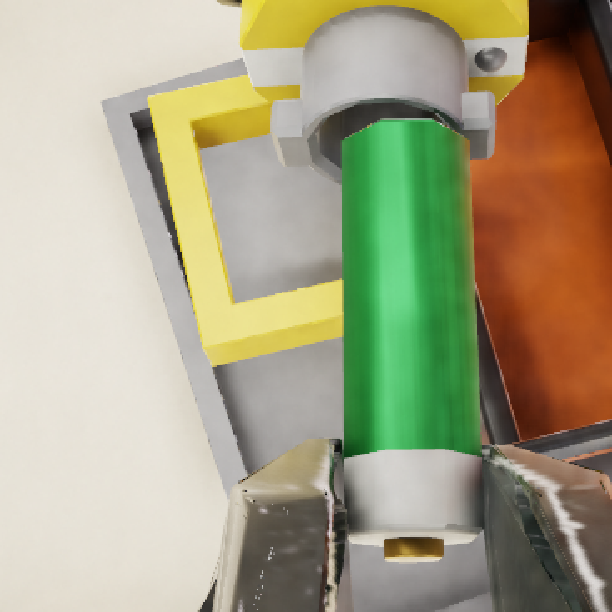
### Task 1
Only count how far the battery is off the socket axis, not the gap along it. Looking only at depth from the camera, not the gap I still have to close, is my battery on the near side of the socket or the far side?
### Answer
It's on the near side.
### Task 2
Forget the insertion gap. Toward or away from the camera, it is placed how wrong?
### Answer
Too much toward the camera
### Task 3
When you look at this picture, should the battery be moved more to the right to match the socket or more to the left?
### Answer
left
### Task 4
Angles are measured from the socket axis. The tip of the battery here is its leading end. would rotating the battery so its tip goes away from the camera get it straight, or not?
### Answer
yes
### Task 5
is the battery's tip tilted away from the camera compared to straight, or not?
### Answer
no
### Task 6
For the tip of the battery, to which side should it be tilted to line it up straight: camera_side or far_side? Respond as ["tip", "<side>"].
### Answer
["tip", "far_side"]
